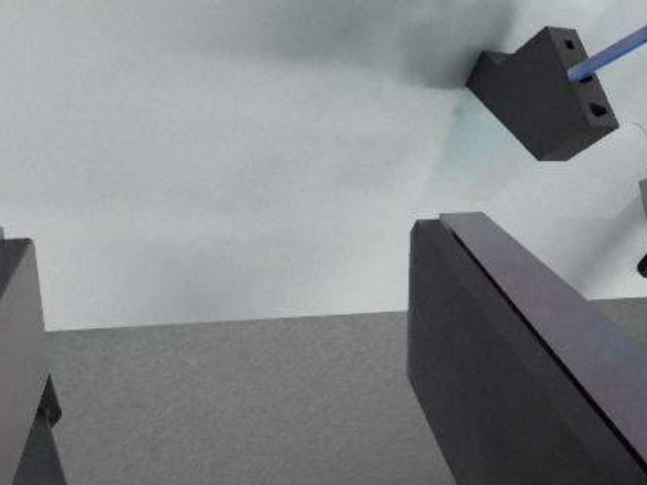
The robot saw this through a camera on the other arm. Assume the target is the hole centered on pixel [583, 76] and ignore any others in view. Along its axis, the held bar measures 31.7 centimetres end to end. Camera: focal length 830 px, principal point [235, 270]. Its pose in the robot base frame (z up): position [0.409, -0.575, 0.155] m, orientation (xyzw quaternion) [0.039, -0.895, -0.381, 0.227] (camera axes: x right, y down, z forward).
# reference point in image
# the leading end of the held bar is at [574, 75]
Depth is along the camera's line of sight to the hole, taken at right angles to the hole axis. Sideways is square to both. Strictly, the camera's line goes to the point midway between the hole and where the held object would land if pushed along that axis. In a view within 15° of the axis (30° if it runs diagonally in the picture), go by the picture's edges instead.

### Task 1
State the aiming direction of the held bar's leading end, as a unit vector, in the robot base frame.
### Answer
[0.09, 0.86, -0.50]

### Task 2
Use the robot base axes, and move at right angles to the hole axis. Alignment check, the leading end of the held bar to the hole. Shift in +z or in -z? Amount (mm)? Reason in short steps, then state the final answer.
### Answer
Move down in the image ≈ 3.5 mm, along [-0.42, 0.38, 0.82]
Move away from the camera ≈ 11.4 mm, along [-0.90, -0.09, -0.42]
z: 3.5 × 0.82 + 11.4 × -0.42 = -1.9 mm
Final answer: 1.9 mm -z

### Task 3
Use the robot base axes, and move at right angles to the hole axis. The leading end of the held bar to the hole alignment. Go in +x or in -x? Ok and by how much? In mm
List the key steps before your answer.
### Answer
Move down in the image ≈ 3.5 mm, along [-0.42, 0.38, 0.82]
Move away from the camera ≈ 11.4 mm, along [-0.90, -0.09, -0.42]
x: 3.5 × -0.42 + 11.4 × -0.9 = -11.7 mm
Final answer: 11.7 mm -x

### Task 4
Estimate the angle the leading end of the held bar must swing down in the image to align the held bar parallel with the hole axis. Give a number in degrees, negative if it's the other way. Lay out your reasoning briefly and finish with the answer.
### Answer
Leading end at [574, 75]
30 mm back along its center line: [618, 51]
If it were straight, that would be at [615, 45]
The difference has a component of 6.4 px down in the image
At about 1.77 px/mm, that's 6.4 / 1.77 = 3.6 mm
Its tail end leans asin(3.6 / 30) = 7° that way, so its leading end points up in the image
Final answer: 7

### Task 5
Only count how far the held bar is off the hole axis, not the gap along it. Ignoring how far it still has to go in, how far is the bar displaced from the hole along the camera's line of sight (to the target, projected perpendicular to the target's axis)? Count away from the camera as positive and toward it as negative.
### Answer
-11.4 mm
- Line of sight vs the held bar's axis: 59°
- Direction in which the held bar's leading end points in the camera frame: [-0.48, 0.27, 0.83]
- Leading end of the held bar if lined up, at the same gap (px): [586, 74]
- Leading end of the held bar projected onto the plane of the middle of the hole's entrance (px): [572, 78]
